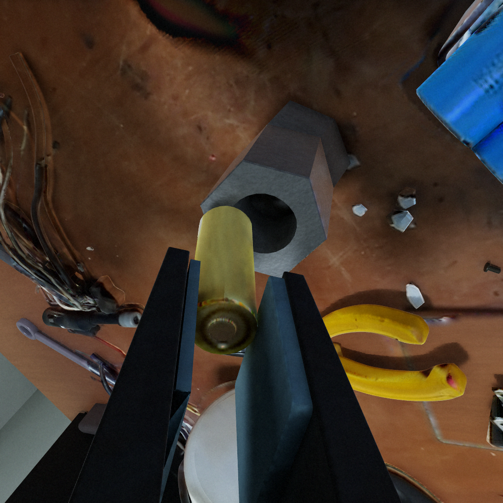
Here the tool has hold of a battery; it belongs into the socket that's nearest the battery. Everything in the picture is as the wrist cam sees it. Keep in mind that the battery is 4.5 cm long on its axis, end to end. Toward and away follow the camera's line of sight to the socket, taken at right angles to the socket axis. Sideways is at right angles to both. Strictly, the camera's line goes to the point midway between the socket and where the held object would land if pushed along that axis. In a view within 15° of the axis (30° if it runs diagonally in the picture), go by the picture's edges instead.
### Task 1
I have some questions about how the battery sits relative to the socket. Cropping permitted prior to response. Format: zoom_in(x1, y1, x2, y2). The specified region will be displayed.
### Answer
zoom_in(110, 100, 360, 350)
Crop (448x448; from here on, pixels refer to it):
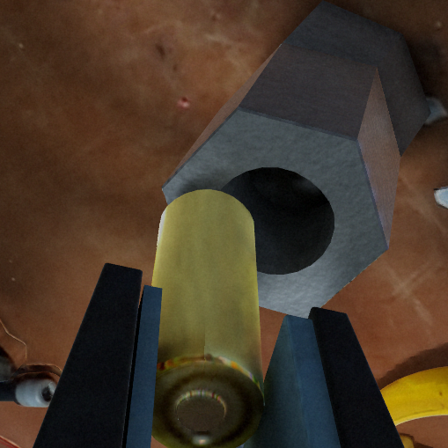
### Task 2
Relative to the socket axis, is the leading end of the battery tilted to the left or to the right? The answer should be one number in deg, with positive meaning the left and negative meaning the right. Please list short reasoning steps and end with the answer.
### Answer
Leading end at [207, 225]
30 mm back along its center line: [203, 335]
If it were straight, that would be at [153, 320]
The difference has a component of 51.6 px to the right
At about 8.12 px/mm, that's 51.6 / 8.12 = 6.4 mm
Its rear end leans asin(6.4 / 30) = 12° that way, so its leading end points to the left
Answer: 12
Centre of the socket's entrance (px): [273, 219]
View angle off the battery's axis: 27°
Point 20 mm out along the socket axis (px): [249, 276]
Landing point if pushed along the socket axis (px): [213, 214]
